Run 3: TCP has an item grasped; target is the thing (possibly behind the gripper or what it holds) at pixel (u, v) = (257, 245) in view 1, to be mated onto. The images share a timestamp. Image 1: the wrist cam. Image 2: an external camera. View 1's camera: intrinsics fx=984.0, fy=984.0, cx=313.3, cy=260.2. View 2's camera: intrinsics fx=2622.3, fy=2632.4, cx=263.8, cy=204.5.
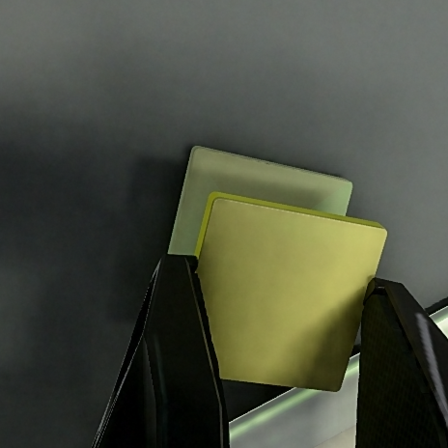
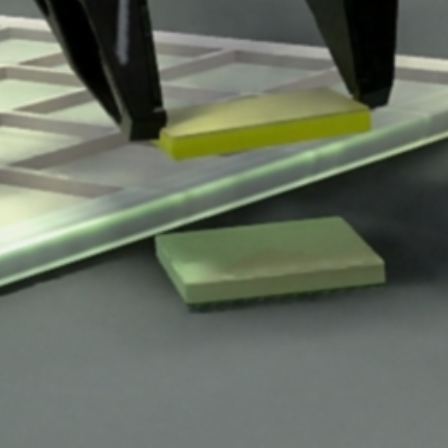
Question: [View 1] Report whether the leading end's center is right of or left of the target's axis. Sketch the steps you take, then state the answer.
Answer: Leading end at (275, 292), target at (257, 245)
Gap along the axis ≈ 15.1 mm
Pushed straight on, it lands at (252, 266)
Its miss has a component of 5.0 px left
Scale that way ≈ 6.09 px/mm
Offset = 5.0 / 6.09 = 0.8 mm
Answer: left

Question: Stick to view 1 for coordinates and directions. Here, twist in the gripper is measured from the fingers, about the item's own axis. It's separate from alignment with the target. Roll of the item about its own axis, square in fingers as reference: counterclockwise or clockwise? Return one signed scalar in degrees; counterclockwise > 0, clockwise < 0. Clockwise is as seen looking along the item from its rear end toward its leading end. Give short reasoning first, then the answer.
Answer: Across its leading end, its midline runs from (252, 374) to (298, 207)
Square in the fingers, that would run from (253, 374) to (298, 207)
So it's rolled about 0°
Answer: 0

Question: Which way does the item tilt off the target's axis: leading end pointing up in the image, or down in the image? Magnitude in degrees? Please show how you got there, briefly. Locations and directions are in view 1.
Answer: Leading end at (275, 292)
10 mm back along its center line: (294, 319)
If it were straight, that would be at (292, 313)
The difference has a component of 6.2 px down in the image
At about 6.91 px/mm, that's 6.2 / 6.91 = 0.9 mm
Its rear end leans asin(0.9 / 10) = 5° that way, so its leading end points up in the image
Answer: up, 5 deg

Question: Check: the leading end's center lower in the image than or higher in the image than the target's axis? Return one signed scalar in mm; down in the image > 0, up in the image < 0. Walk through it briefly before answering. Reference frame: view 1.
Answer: Leading end at (275, 292), target at (257, 245)
Gap along the axis ≈ 15.1 mm
Pushed straight on, it lands at (252, 266)
Its miss has a component of 20.3 px down in the image
Scale that way ≈ 6.01 px/mm
Offset = 20.3 / 6.01 = 3.4 mm
Answer: 3.4

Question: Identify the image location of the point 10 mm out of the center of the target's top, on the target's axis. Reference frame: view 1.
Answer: (272, 261)

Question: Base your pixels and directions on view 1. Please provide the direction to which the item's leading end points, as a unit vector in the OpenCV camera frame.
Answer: [-0.30, -0.33, 0.89]

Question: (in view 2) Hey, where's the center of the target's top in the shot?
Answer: (266, 248)

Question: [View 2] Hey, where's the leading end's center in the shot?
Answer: (254, 133)

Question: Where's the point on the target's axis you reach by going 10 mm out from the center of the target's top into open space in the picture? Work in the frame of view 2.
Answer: (262, 176)

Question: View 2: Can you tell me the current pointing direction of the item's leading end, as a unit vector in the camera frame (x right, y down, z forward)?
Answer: [0.12, 0.98, 0.17]

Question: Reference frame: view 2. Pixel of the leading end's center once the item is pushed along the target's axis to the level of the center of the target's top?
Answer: (261, 242)

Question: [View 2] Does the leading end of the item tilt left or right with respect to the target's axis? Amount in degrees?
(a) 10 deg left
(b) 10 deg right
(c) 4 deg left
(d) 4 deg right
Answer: d

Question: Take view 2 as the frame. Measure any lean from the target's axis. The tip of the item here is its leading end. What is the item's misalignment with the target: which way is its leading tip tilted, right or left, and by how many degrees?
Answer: Right, 4 degrees

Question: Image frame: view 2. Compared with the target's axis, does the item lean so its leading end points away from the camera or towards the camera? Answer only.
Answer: towards

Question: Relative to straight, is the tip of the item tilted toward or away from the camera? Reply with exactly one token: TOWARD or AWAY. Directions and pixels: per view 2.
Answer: TOWARD
